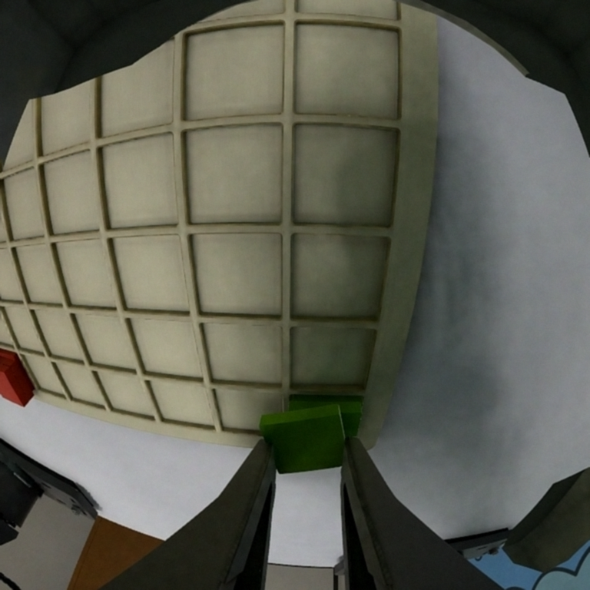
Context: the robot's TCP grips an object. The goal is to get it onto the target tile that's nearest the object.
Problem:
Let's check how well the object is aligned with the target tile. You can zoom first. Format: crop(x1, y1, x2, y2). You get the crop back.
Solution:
crop(200, 350, 370, 520)
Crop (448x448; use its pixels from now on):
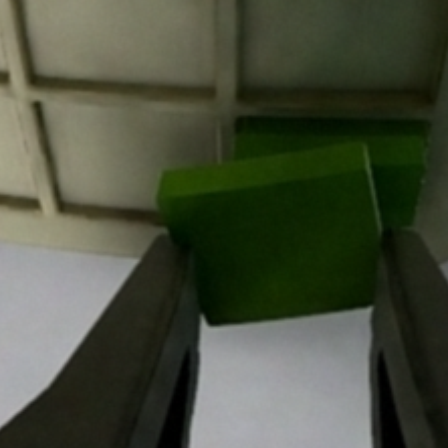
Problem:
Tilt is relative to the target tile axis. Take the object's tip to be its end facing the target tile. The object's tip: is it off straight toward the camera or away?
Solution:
Away, by 9°.
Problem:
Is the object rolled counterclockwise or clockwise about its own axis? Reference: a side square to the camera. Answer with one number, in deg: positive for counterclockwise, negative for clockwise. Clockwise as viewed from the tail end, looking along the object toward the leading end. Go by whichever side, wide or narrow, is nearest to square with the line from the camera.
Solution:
12
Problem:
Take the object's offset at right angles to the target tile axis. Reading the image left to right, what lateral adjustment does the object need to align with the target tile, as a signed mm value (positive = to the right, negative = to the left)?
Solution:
+5.6 mm
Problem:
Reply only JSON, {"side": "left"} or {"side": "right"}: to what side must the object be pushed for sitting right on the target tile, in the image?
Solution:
{"side": "right"}
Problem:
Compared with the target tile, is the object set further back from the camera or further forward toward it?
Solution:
Further forward
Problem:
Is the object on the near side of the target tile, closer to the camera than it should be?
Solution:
Yes
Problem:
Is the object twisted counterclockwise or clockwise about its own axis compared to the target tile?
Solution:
counterclockwise
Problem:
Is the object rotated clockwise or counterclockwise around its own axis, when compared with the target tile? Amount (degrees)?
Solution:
counterclockwise, 13°
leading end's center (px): (281, 228)
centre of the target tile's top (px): (323, 223)
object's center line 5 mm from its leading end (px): (280, 256)
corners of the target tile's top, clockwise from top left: (230, 161), (428, 164), (402, 272), (233, 269)
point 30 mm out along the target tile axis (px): (325, 420)
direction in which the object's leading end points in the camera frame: [0.04, -0.30, 0.95]
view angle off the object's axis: 45°
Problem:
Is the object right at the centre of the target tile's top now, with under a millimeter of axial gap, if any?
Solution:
no
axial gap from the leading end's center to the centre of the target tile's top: 5.3 mm
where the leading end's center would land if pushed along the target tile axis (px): (282, 197)
